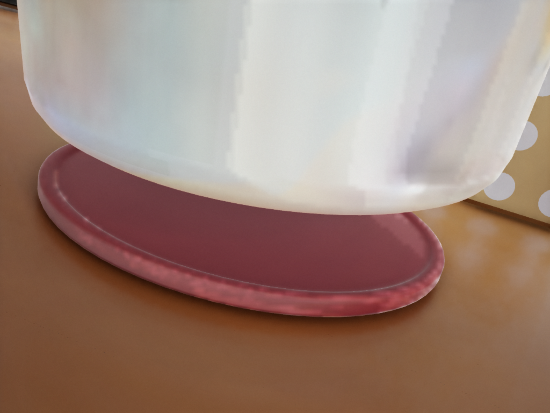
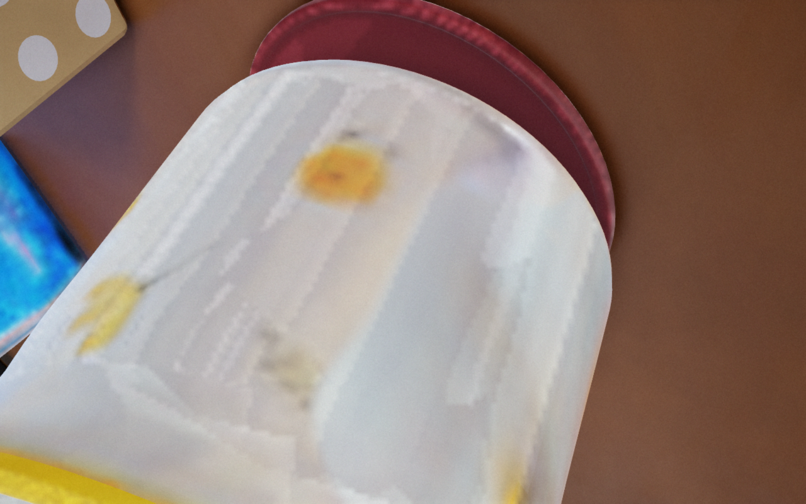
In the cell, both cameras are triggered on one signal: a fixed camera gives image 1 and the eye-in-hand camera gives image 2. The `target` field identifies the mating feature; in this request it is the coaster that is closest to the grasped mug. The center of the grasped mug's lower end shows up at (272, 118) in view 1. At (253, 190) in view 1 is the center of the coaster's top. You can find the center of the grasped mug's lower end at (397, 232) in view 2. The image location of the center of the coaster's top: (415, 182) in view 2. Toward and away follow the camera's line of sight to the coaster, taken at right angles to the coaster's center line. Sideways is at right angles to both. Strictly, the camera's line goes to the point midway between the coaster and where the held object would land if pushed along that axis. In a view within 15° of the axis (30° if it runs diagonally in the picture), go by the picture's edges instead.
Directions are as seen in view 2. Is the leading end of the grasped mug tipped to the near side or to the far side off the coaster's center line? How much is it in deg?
far side, 4 degrees

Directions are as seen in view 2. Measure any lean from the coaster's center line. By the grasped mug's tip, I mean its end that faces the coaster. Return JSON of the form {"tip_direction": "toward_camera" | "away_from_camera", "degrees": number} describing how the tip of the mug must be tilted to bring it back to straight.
{"tip_direction": "toward_camera", "degrees": 4}

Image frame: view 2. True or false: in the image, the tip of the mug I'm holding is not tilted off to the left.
False

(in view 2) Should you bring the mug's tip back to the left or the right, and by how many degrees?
The right, 7°

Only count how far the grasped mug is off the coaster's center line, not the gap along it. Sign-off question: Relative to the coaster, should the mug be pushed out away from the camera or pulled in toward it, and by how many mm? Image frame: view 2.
Out away from the camera, 6.0 mm

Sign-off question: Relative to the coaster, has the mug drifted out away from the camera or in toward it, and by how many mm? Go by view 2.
In toward the camera, 6.0 mm

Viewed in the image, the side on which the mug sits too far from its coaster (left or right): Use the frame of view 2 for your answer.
Right

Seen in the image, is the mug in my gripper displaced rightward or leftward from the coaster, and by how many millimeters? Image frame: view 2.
Rightward, 3.1 mm
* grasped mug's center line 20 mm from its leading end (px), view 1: (288, 15)
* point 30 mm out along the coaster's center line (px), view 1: (284, 59)
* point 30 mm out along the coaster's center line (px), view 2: (347, 275)
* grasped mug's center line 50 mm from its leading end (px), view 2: (296, 439)
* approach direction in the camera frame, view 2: [0.47, -0.68, 0.57]
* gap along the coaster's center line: 18.3 mm
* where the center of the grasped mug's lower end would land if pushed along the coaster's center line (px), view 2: (436, 176)
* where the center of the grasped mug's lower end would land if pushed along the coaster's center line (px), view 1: (253, 200)

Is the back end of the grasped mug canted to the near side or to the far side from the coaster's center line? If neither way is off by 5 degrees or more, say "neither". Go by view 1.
near side

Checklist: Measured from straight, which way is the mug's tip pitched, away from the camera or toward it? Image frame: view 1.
The tip is pitched 7° away from the camera.
